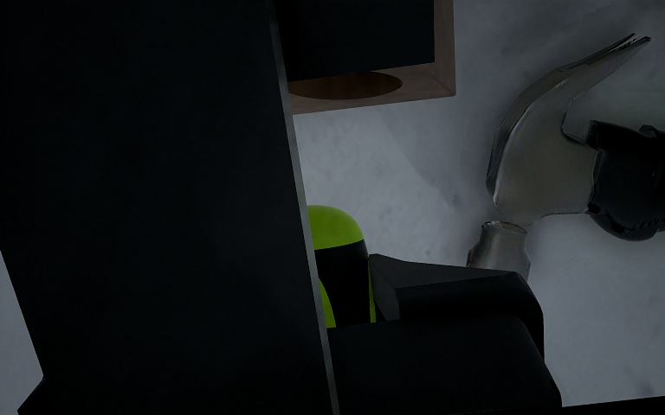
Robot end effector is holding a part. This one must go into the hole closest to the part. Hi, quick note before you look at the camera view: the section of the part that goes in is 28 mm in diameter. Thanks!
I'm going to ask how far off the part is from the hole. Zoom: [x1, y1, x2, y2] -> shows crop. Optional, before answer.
[90, 0, 460, 370]
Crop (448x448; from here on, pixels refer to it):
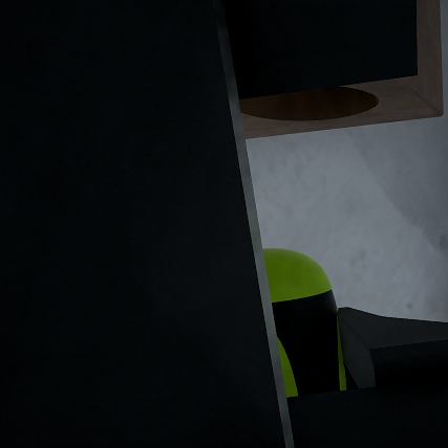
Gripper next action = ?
Tilt the part's back end 5° to the left and 8° toward the viewer, pivoting on its leading end. Shift the part 8.9 mm to the right and 4.0 mm toward the viewer. Then guide it straight in.
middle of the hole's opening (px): [305, 104]
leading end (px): [264, 248]
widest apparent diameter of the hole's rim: 145 px
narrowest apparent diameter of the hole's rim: 36 px
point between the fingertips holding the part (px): [278, 350]
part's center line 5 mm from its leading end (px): [267, 272]
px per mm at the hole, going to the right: 5.0
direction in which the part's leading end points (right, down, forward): [-0.11, -0.99, -0.08]
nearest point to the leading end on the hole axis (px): [308, 245]
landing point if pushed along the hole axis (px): [262, 109]
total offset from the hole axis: 9.7 mm
